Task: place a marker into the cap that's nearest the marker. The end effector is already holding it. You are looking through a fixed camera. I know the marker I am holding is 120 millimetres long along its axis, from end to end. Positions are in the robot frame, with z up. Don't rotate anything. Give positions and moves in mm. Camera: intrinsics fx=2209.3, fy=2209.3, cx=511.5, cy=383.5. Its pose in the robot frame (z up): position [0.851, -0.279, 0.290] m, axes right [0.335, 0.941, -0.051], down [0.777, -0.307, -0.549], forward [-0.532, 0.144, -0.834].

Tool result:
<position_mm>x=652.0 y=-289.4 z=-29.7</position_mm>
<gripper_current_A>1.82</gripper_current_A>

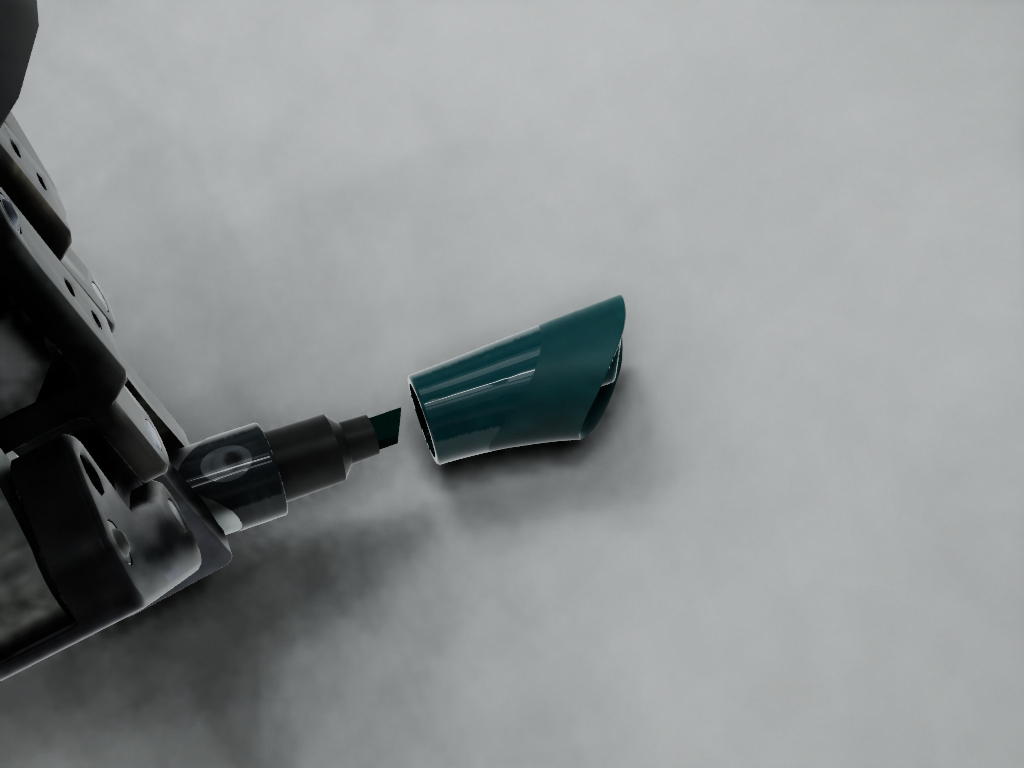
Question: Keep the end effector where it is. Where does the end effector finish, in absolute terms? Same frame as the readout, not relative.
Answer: x=652.0 y=-289.4 z=-29.7
